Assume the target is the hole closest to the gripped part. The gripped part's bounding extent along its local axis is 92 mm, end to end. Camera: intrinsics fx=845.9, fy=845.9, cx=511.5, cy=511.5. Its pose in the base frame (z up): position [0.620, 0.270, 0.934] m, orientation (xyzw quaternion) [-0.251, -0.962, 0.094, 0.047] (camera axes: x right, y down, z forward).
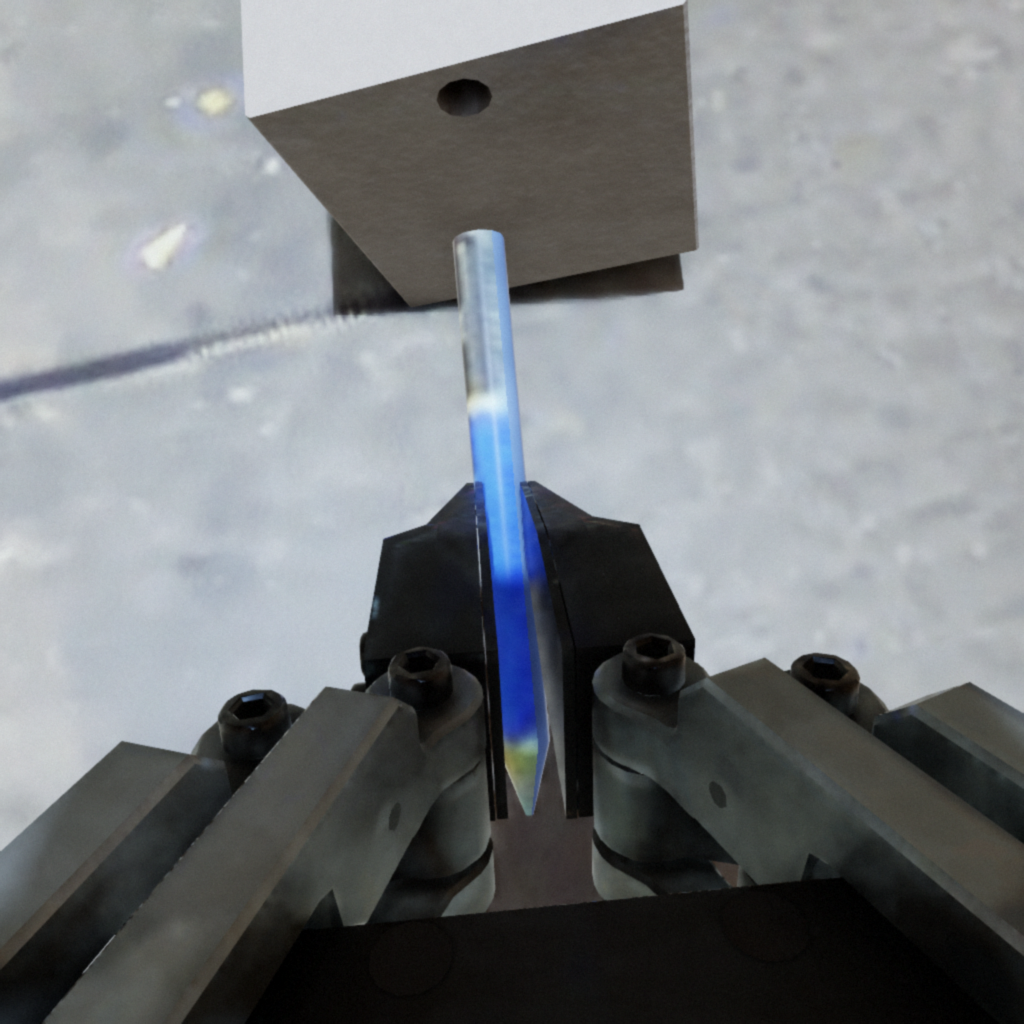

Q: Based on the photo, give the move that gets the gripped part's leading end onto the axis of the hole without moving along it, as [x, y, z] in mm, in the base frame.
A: [0.1, -0.1, 1.8]
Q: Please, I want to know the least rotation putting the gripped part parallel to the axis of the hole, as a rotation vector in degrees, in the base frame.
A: [7, -3, 0]
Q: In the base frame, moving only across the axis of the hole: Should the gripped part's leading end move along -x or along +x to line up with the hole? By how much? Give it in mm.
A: 0 mm
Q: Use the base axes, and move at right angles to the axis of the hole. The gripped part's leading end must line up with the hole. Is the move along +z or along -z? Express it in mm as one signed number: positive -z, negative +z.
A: -2
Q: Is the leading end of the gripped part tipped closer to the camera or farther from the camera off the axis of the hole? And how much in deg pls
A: 8° closer
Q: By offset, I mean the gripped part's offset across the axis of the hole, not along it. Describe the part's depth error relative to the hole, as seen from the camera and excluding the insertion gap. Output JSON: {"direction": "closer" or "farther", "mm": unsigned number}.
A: {"direction": "farther", "mm": 2}
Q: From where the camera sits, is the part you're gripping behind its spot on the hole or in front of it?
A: Behind
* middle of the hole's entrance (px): (464, 98)
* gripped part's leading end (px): (478, 240)
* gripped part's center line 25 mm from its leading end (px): (491, 391)
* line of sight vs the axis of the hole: 52°
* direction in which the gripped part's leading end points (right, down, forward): [-0.09, -0.99, 0.07]
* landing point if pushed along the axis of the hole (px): (465, 105)
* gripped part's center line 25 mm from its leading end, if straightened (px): (492, 385)
